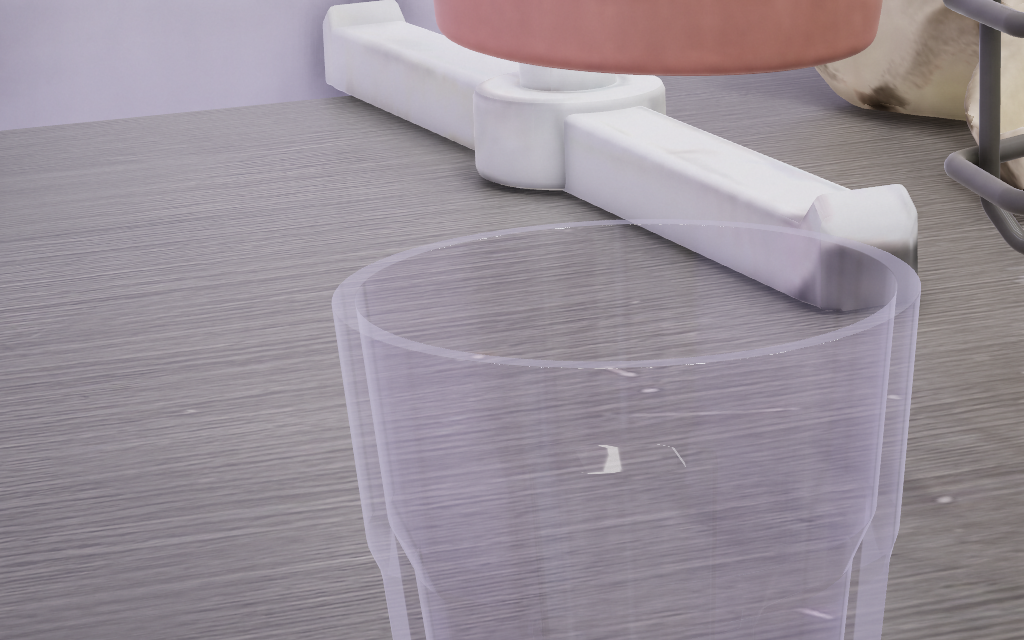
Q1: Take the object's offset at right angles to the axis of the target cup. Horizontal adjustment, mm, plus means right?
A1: -5.2 mm
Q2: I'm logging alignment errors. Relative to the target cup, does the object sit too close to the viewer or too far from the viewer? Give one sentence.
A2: It sits too close to the viewer.
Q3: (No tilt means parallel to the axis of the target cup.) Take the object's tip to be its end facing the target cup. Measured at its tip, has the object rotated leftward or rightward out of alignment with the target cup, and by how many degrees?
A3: Leftward, 3°
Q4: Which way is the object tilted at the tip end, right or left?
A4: Left
